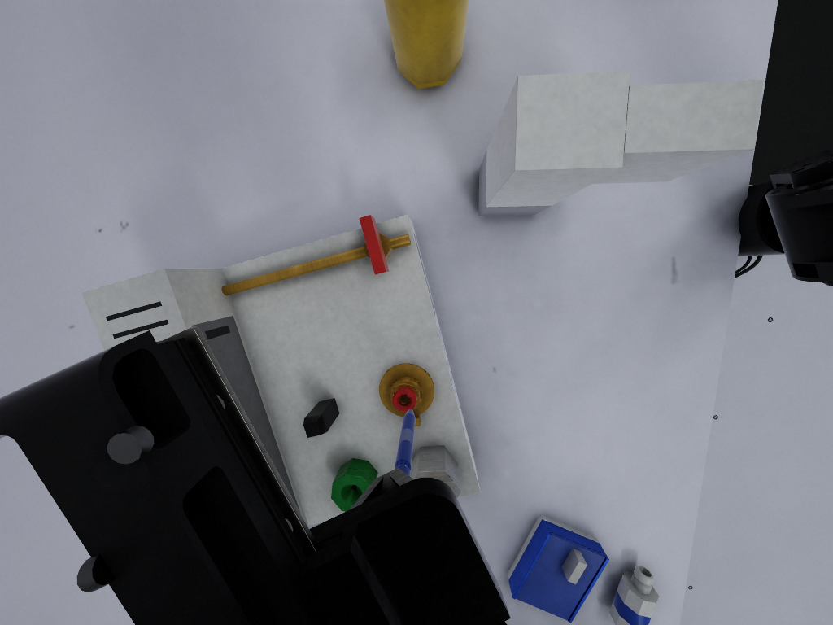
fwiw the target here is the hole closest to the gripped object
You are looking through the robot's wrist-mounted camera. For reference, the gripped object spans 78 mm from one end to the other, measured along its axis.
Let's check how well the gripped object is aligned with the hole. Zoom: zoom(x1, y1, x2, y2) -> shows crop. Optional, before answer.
zoom(370, 360, 470, 460)
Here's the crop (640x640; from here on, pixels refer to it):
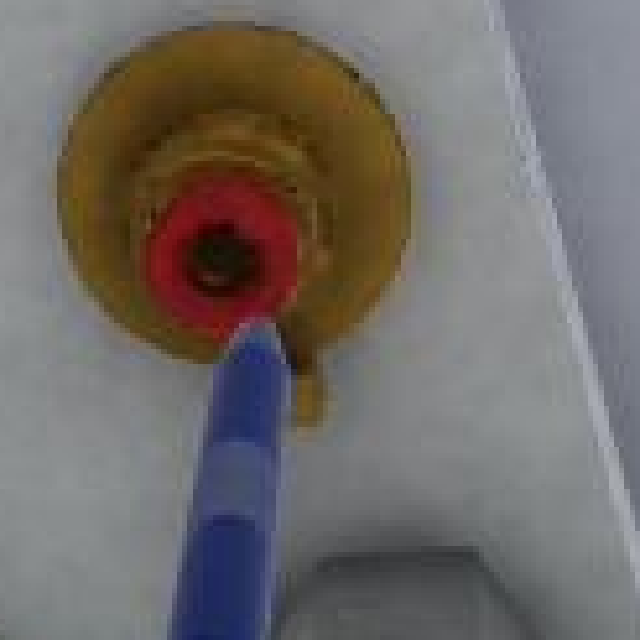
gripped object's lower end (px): (258, 330)
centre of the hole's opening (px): (218, 265)
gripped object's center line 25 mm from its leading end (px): (240, 456)
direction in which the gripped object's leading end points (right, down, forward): [0.04, -0.14, 0.99]
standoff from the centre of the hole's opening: 22.8 mm
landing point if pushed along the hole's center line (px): (275, 238)
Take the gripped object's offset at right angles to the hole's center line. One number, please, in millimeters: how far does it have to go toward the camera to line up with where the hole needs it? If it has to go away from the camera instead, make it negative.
-4.6 mm
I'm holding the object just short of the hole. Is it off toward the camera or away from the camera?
It's off toward the camera.
